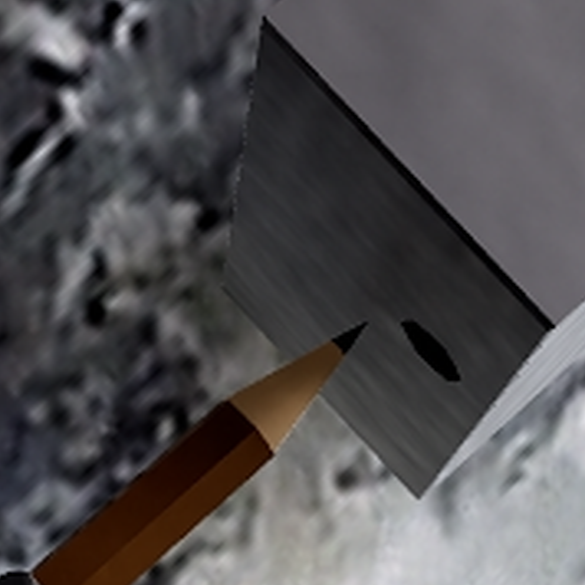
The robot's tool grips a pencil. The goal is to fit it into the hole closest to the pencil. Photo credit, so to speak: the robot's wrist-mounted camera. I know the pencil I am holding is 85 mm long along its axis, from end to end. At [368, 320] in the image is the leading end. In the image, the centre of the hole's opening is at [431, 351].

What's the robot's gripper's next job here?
Move the pencil 5.9 mm toward the bottom of the picture and 2.9 mm to the far side. Then push it straight in.
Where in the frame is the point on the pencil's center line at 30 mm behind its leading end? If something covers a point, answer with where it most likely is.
[123, 539]
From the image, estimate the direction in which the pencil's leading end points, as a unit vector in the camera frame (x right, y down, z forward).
[0.73, -0.66, 0.19]
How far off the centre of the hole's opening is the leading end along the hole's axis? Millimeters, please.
3.3 mm
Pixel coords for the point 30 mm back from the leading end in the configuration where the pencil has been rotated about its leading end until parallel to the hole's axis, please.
[121, 538]
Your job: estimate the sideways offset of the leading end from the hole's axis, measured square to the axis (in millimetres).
6.6 mm
